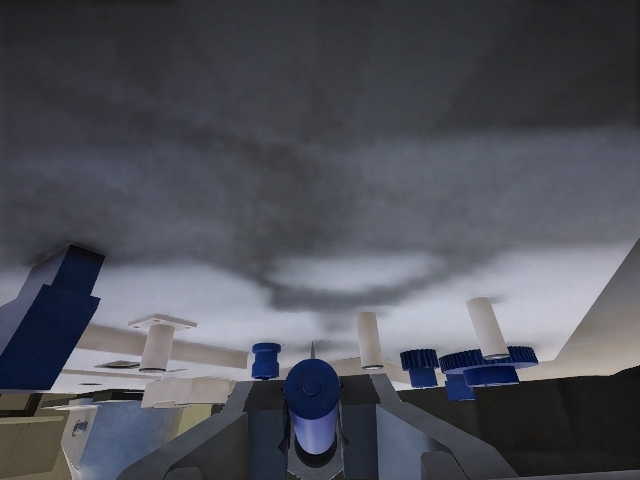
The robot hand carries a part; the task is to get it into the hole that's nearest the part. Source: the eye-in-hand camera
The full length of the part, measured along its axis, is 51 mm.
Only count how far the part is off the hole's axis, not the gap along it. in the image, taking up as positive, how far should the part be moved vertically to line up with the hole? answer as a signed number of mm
-4 mm
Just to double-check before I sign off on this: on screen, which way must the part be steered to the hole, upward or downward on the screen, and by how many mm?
Downward, 4 mm
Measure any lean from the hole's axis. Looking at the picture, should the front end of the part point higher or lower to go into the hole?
higher
